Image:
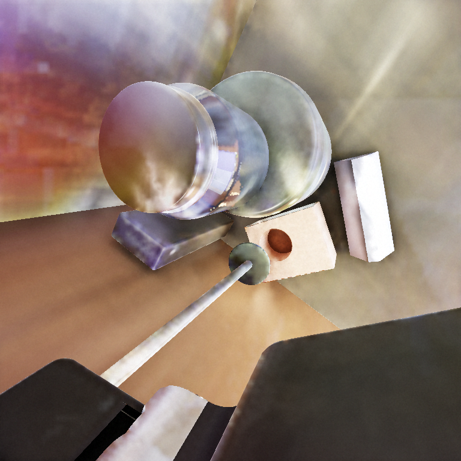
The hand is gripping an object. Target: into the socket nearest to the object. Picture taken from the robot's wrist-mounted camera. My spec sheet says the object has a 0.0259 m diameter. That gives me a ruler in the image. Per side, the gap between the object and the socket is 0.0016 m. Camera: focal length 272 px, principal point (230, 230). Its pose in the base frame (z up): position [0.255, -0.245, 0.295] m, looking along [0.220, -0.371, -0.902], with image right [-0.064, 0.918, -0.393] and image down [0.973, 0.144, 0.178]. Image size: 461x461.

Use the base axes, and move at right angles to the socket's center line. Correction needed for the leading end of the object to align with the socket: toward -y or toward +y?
-y
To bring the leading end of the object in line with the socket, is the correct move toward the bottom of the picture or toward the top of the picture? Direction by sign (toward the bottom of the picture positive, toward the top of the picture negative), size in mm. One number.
+7.7
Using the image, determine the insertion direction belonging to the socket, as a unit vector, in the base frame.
[0.00, 0.00, -1.00]
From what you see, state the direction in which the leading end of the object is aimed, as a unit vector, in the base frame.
[0.01, 0.01, -1.00]
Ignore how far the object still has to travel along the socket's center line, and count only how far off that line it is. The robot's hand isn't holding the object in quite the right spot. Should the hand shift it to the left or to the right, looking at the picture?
It should shift it to the left.
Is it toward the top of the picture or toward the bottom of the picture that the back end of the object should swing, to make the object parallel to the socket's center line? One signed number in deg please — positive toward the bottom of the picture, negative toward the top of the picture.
0
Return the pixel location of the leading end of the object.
(249, 263)
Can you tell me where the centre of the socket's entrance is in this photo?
(275, 245)
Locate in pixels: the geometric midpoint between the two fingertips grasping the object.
(11, 415)
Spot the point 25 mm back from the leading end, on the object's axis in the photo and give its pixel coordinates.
(233, 276)
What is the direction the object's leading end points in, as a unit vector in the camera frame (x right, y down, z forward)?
[0.40, -0.17, 0.90]
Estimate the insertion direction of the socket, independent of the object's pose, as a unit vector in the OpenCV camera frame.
[0.39, -0.18, 0.90]
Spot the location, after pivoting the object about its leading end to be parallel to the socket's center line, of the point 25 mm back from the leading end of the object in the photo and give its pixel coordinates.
(233, 277)
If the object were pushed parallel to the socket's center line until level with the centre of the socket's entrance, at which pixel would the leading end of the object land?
(279, 236)
